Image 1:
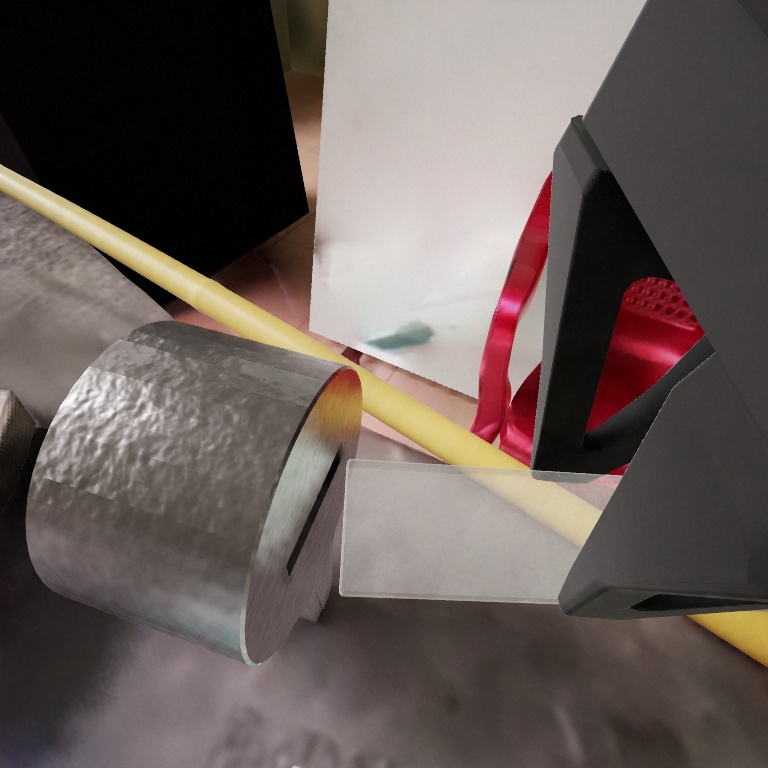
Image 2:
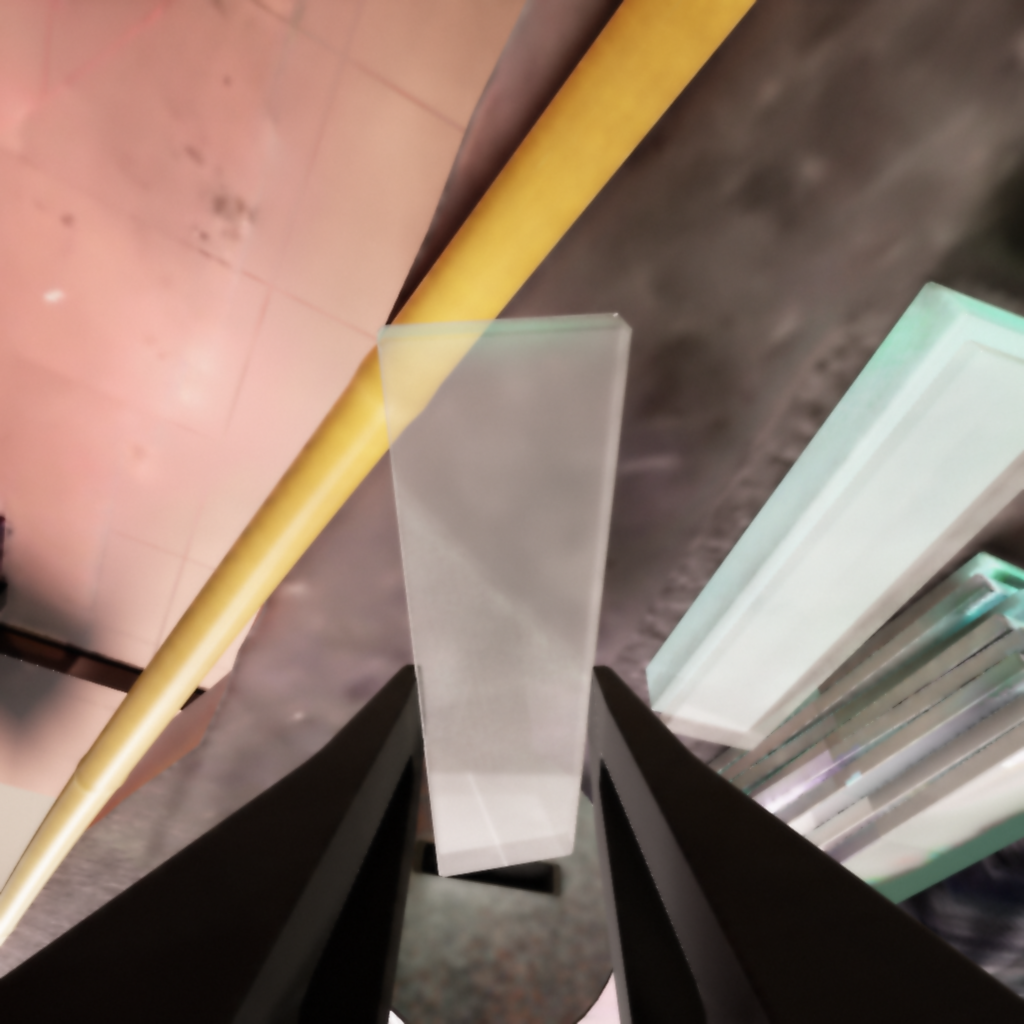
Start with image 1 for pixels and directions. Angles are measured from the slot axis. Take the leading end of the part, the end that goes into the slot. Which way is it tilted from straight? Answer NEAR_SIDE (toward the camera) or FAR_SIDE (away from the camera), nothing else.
NEAR_SIDE
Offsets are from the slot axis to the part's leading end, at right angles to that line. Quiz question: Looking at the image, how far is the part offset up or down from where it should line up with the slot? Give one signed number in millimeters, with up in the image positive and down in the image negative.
-1.5 mm
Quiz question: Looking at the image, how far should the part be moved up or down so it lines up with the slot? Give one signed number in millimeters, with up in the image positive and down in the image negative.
+1.5 mm
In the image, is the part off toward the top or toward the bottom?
Bottom
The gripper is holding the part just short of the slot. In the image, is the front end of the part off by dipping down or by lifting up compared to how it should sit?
down
